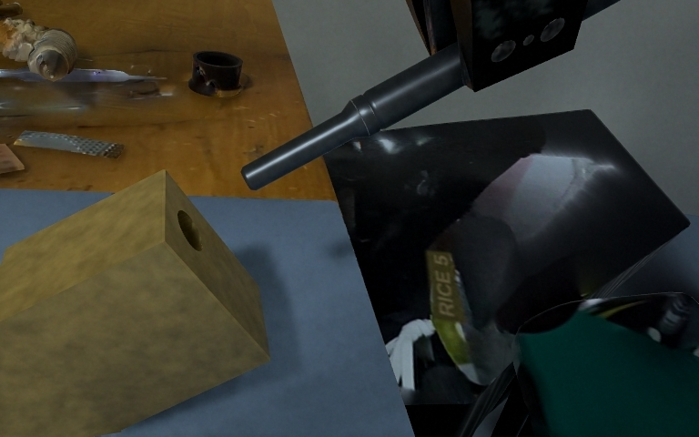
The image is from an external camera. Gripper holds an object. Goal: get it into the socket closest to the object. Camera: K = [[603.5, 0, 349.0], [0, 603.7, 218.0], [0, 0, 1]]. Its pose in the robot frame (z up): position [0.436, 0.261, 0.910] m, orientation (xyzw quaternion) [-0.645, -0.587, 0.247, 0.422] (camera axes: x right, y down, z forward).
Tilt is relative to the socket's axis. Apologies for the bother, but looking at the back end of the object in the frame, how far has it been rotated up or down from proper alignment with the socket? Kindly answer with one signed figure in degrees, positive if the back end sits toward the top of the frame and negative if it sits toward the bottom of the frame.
+2.5°
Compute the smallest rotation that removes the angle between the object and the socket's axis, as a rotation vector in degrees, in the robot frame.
[1, 4, -6]
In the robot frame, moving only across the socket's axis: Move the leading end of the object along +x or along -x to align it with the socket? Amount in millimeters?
+x, 4.0 mm
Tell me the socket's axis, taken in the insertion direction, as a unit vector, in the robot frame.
[0.00, -0.83, -0.56]
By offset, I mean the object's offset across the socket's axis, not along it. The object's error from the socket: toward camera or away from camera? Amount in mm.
Away from camera, 1.9 mm.
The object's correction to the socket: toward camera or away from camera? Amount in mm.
Toward camera, 1.9 mm.
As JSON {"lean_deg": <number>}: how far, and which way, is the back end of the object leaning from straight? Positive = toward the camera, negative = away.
{"lean_deg": -6.2}
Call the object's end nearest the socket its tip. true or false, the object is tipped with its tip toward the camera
true
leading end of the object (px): x=245, y=180
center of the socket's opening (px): x=190, y=230
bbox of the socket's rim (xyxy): [177, 210, 202, 251]
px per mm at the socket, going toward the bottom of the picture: 4.2
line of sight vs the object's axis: 84.5°
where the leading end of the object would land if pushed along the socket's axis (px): x=183, y=211
